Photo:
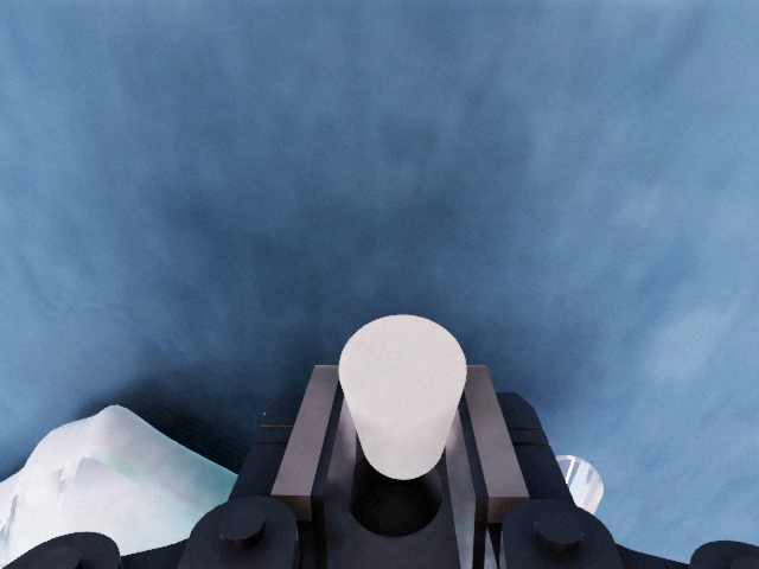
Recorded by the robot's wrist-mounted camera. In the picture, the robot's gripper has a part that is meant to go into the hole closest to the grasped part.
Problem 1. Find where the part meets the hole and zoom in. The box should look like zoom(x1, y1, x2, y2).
zoom(200, 229, 540, 569)
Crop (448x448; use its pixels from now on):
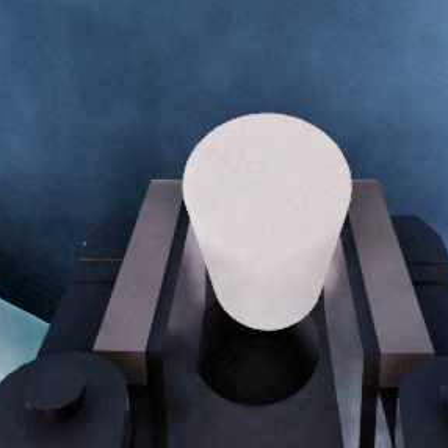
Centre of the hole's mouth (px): [255, 342]
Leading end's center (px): [267, 278]
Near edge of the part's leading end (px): [269, 332]
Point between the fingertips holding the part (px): [264, 264]
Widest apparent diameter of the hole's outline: 129 px
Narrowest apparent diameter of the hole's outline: 118 px
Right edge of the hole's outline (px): [320, 342]
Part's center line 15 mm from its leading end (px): [267, 228]
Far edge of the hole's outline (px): [254, 287]
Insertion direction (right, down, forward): [0.03, 0.77, 0.63]
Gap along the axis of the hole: 20.4 mm
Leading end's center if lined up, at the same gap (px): [253, 268]
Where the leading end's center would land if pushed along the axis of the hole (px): [268, 352]
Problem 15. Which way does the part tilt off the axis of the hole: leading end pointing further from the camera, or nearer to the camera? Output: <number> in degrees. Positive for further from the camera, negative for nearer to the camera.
10.3
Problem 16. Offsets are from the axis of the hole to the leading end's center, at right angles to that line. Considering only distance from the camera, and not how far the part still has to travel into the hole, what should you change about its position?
Move it farther from the camera
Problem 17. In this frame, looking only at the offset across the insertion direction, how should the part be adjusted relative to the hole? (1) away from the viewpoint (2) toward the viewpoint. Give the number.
1
